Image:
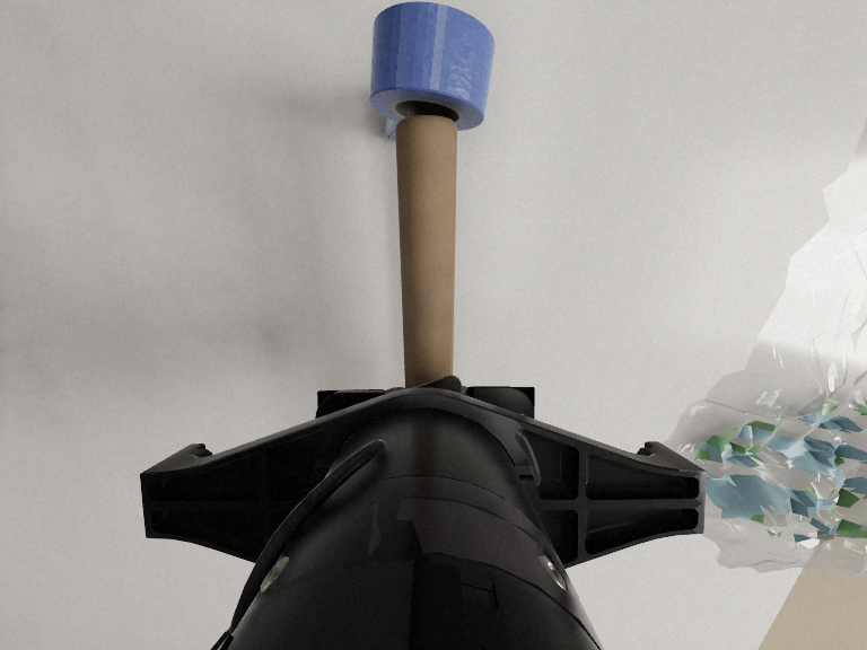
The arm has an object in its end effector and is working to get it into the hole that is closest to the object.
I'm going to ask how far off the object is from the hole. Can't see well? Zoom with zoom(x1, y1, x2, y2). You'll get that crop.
zoom(330, 20, 640, 330)
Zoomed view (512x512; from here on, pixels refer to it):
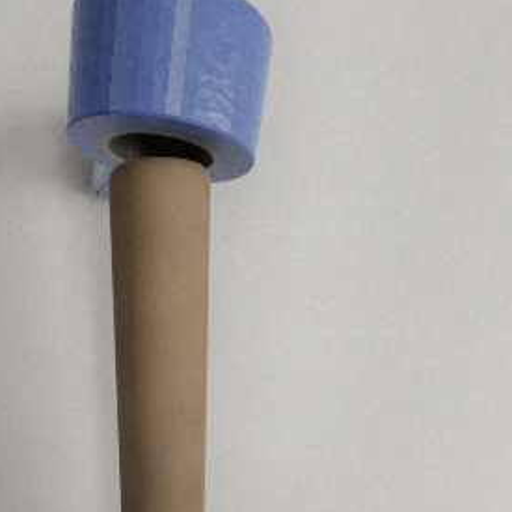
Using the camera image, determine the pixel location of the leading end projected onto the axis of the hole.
(159, 173)
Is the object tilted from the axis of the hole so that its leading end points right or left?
left
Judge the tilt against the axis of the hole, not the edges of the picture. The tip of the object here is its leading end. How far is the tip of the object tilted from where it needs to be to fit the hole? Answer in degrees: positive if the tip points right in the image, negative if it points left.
-7°
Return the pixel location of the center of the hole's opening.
(161, 154)
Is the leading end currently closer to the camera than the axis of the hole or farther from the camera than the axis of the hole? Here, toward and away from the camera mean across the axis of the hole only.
closer
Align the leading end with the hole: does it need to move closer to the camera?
no
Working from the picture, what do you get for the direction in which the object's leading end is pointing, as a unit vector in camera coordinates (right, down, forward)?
[0.00, -0.95, -0.32]
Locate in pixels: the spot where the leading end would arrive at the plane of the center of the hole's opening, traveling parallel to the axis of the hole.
(161, 150)
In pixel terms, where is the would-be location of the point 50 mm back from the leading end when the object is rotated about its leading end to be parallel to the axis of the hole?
(138, 373)
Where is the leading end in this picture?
(159, 169)
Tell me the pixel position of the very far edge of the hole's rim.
(159, 170)
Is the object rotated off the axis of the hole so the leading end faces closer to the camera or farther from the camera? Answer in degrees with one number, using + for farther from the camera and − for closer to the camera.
0
